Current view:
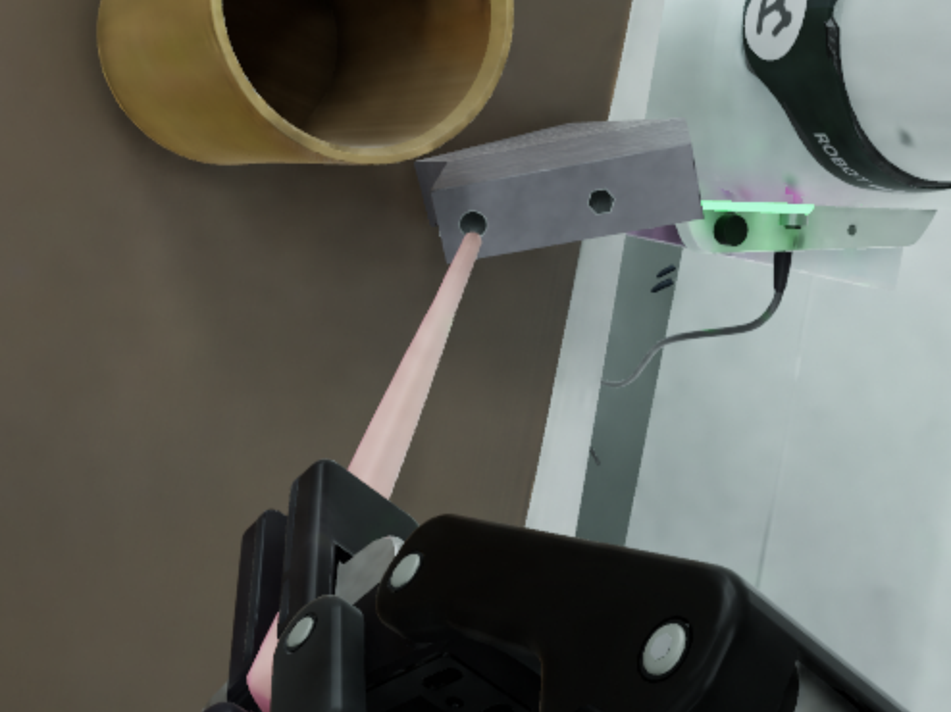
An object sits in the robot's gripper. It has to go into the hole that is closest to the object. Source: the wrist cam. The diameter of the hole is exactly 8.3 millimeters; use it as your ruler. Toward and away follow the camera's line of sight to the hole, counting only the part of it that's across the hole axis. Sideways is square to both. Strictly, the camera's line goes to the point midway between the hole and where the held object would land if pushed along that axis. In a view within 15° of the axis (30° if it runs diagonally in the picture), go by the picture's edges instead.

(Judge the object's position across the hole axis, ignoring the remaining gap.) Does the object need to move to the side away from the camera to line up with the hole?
Yes
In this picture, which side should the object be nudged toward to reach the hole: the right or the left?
It should be nudged toward the left.
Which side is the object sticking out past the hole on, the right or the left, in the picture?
right
